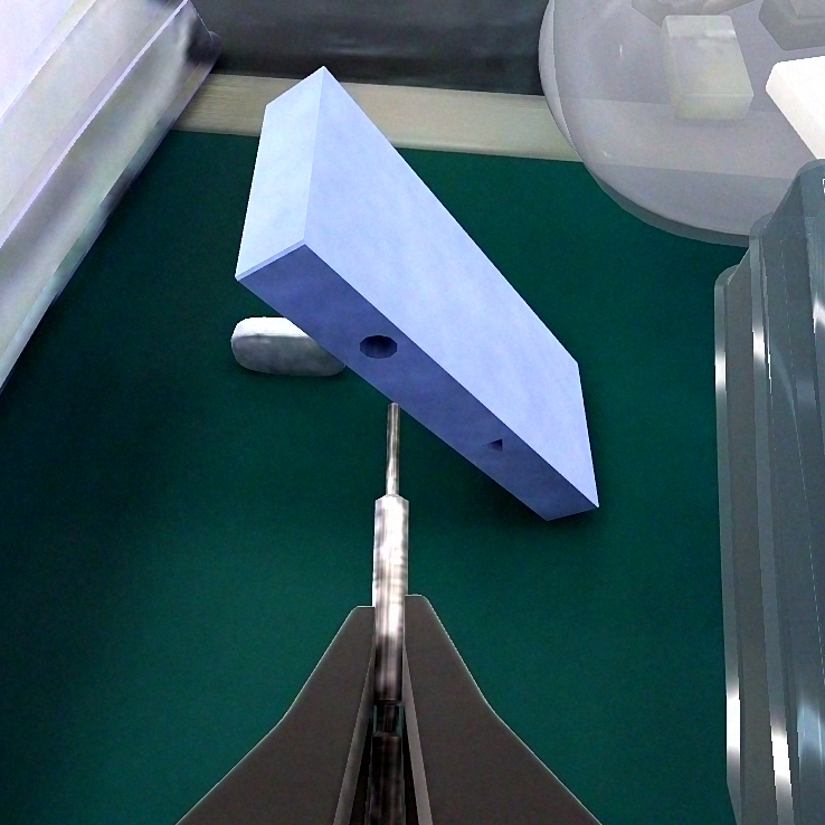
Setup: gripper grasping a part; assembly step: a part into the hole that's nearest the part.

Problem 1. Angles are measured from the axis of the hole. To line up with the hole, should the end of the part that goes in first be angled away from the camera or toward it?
away

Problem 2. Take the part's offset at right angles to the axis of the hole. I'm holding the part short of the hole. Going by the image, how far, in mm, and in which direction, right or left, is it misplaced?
3.3 mm, right

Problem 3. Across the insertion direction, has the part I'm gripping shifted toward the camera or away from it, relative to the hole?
It has shifted toward the camera.

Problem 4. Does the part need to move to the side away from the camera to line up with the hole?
Yes

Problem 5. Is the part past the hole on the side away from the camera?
No
